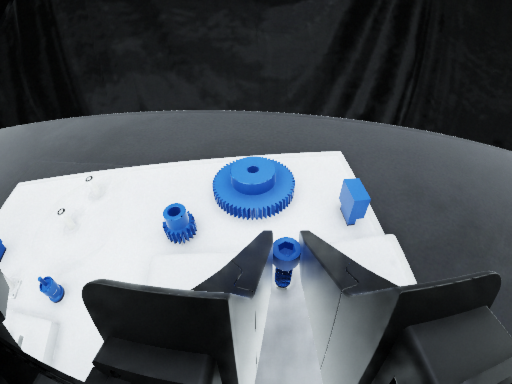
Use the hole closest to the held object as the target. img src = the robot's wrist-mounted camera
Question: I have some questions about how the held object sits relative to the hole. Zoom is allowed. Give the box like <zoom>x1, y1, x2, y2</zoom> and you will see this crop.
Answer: <zoom>220, 230, 320, 330</zoom>
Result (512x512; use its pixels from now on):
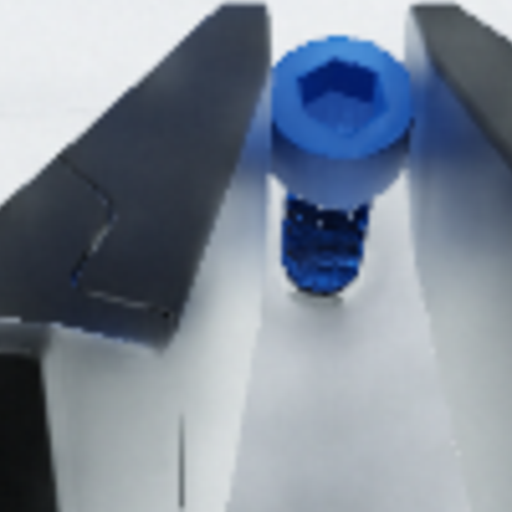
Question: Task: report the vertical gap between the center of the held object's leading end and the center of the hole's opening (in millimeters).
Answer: 5.7 mm
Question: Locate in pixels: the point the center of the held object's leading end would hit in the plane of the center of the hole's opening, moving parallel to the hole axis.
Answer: (317, 286)
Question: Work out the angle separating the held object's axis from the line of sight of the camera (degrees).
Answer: 29°
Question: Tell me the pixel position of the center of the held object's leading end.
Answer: (320, 260)
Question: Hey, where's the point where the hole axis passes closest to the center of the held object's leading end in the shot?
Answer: (323, 241)
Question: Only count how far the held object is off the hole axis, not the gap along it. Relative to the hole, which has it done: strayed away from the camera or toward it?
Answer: toward
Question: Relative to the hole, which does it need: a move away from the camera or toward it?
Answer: away
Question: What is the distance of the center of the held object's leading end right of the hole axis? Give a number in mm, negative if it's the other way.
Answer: -0.1
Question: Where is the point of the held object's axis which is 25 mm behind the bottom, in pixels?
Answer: (338, 113)
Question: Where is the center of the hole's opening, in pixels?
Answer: (320, 268)
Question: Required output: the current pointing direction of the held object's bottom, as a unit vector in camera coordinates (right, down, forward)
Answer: [0.02, 0.75, 0.66]
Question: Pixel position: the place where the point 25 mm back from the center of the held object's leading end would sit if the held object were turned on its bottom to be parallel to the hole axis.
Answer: (336, 118)
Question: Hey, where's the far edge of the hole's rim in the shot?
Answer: (324, 229)
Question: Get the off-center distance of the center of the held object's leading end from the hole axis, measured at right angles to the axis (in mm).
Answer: 2.1 mm
